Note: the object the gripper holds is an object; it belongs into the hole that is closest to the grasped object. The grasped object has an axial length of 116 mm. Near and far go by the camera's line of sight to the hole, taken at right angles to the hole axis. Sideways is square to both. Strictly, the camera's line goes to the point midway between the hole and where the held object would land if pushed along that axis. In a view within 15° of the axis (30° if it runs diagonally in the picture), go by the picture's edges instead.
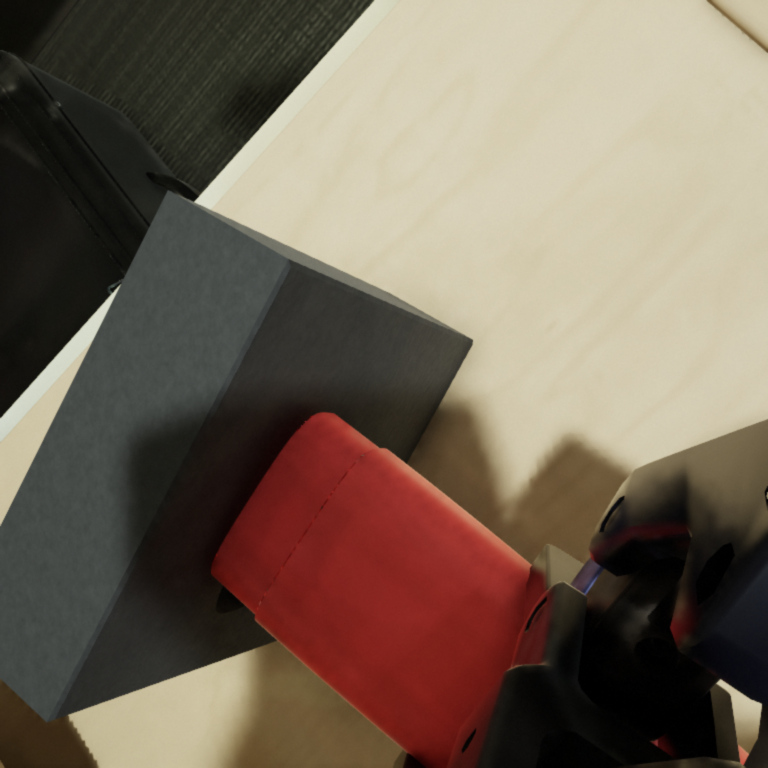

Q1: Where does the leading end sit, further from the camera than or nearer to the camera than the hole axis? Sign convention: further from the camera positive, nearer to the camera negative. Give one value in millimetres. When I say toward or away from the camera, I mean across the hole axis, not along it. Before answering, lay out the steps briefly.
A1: Leading end at [272, 492], hole at [274, 529]
Gap along the axis ≈ 2.6 mm
Pushed straight in, it lands at [262, 486]
Its miss has a component of 34.7 px nearer to the camera
Scale that way ≈ 1.89 px/mm
Offset = 34.7 / 1.89 = 18.4 mm
Final answer: -18.4
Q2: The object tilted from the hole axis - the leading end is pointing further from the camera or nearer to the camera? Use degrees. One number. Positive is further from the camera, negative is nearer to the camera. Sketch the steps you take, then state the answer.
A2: Leading end at [272, 492]
50 mm back along its center line: [466, 656]
If it were straight, that would be at [477, 637]
The difference has a component of 2.8 px further from the camera
At about 0.85 px/mm, that's 2.8 / 0.85 = 3.3 mm
Its rear end leans asin(3.3 / 50) = 4° that way, so its leading end points nearer to the camera
Final answer: -4
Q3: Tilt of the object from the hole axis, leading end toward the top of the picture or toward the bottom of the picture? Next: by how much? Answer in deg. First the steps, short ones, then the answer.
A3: Leading end at [272, 492]
50 mm back along its center line: [466, 656]
If it were straight, that would be at [477, 637]
The difference has a component of 21.3 px toward the bottom of the picture
At about 5.54 px/mm, that's 21.3 / 5.54 = 3.8 mm
Its rear end leans asin(3.8 / 50) = 4° that way, so its leading end points toward the top of the picture
Final answer: up, 4°
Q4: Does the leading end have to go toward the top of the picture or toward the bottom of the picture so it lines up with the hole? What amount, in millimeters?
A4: down, 6.0 mm
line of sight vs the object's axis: 70°
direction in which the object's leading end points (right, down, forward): [-0.76, -0.57, 0.33]
